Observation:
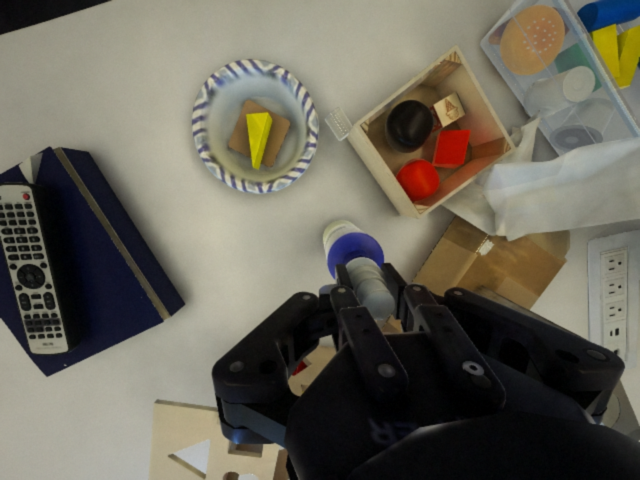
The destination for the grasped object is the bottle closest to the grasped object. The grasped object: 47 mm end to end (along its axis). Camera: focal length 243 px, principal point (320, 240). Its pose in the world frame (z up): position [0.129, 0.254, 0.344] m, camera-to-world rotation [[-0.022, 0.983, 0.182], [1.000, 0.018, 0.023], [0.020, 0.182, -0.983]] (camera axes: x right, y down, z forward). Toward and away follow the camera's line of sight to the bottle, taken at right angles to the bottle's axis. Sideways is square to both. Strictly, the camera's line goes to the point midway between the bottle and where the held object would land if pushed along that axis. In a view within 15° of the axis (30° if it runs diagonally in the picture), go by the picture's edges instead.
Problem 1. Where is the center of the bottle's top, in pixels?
(359, 266)
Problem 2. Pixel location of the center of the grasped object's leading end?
(361, 275)
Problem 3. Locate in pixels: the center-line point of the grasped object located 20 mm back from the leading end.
(367, 285)
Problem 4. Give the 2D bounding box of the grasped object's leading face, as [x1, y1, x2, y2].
[342, 257, 380, 293]
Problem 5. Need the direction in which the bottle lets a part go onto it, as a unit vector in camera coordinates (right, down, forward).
[-0.02, -0.18, 0.98]
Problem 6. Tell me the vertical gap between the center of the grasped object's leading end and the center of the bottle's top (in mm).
21.9
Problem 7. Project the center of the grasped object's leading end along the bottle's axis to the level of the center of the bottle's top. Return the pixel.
(356, 266)
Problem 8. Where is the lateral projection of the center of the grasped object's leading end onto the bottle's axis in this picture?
(364, 275)
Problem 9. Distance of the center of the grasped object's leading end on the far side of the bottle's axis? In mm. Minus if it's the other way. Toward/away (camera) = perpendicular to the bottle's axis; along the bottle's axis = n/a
-1.5
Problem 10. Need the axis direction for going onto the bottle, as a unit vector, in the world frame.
[0.00, 0.00, -1.00]
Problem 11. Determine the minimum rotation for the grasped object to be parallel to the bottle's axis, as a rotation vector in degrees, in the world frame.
[0, 0, 0]
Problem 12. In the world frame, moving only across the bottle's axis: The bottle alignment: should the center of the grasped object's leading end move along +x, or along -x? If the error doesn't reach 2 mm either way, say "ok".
ok
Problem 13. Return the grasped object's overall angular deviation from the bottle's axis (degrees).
0
